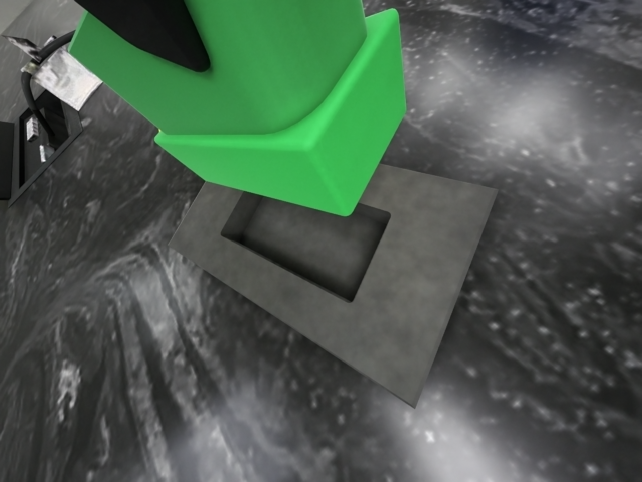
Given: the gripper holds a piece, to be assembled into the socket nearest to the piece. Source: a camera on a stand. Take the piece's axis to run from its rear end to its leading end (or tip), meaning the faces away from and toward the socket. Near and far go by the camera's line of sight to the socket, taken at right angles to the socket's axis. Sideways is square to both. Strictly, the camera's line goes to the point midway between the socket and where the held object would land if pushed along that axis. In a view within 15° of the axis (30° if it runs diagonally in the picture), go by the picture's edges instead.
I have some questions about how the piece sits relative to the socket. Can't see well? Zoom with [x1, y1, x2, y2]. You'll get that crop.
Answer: [90, 20, 480, 410]
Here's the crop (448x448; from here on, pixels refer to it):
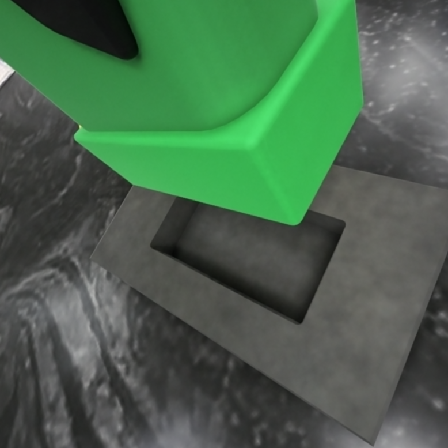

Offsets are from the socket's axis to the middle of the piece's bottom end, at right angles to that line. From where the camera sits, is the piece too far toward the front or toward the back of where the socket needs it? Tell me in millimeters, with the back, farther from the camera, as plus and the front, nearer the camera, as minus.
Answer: +6.2 mm

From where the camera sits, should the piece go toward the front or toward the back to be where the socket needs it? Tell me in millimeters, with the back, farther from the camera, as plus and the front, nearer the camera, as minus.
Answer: -6.2 mm

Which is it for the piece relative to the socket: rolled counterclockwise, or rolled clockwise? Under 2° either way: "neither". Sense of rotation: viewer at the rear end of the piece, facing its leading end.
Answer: neither

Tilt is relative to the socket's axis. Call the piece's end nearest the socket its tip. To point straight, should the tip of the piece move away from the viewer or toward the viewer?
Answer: away

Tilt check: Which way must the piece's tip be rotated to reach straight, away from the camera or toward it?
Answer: The tip must be rotated 12° away from the camera.
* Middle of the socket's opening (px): [234, 235]
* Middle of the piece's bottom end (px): [222, 152]
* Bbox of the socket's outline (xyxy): [148, 173, 347, 326]
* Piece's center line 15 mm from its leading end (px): [183, 97]
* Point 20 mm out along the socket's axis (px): [203, 209]
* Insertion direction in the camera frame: [0.31, 0.28, 0.91]
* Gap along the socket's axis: 23.9 mm
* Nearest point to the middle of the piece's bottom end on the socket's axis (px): [195, 202]
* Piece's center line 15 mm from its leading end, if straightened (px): [188, 104]
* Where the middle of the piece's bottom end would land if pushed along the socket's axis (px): [254, 197]
